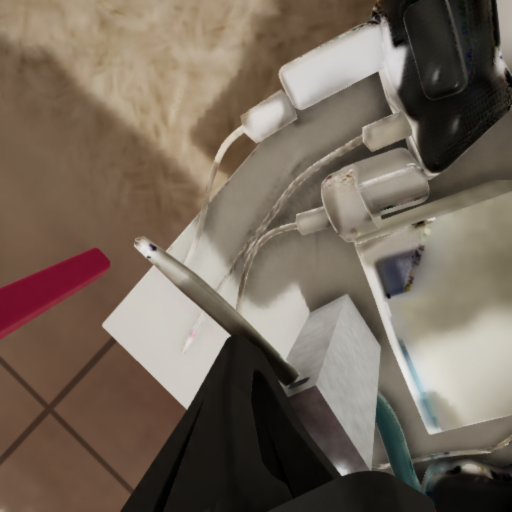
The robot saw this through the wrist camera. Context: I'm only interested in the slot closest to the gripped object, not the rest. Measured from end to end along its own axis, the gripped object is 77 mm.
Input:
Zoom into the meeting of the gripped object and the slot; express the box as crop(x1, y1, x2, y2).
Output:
crop(230, 310, 330, 410)
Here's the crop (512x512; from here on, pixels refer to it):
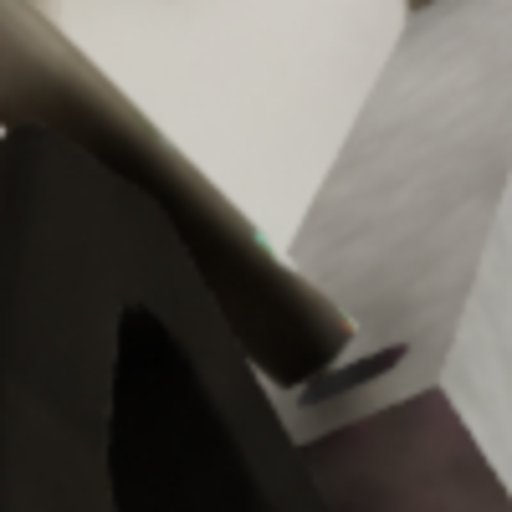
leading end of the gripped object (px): (328, 366)
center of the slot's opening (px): (352, 375)
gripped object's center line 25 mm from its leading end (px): (71, 131)
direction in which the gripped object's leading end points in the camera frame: [0.73, 0.68, 0.05]

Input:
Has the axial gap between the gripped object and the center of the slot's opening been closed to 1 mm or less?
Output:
yes
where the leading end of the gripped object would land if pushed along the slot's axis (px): (329, 367)
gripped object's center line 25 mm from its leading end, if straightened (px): (140, 72)

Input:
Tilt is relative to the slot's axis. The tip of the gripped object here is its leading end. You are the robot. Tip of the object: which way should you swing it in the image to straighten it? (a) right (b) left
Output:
b

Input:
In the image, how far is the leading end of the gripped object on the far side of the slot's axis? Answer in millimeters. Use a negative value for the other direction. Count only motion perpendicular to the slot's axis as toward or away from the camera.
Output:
4.2
